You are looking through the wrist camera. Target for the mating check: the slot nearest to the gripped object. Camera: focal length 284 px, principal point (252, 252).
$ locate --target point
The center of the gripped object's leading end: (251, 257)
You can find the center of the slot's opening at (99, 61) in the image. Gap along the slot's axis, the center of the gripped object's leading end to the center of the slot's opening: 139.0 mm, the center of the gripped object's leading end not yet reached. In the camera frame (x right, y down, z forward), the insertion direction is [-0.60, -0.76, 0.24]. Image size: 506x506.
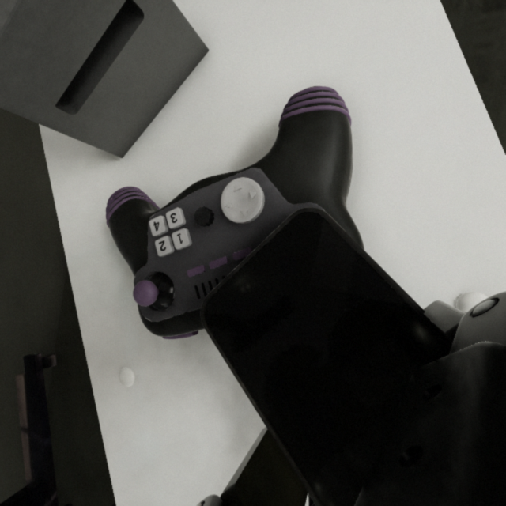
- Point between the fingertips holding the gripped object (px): (364, 389)
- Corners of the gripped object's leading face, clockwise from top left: (198, 301), (299, 204), (305, 211), (210, 300)
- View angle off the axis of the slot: 35°
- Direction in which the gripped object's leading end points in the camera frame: [-0.58, -0.73, 0.36]
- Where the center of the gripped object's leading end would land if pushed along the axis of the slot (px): (94, 57)
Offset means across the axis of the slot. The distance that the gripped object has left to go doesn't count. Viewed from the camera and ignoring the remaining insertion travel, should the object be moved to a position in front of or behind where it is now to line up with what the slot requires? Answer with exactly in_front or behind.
behind
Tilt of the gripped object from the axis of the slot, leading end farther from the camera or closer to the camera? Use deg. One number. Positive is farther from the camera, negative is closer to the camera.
7
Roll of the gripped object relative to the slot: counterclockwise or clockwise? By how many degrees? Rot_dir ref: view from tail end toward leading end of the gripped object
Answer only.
1° clockwise
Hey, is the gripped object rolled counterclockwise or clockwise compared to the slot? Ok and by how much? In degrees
1° clockwise
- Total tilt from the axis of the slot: 7°
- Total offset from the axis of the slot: 3 mm
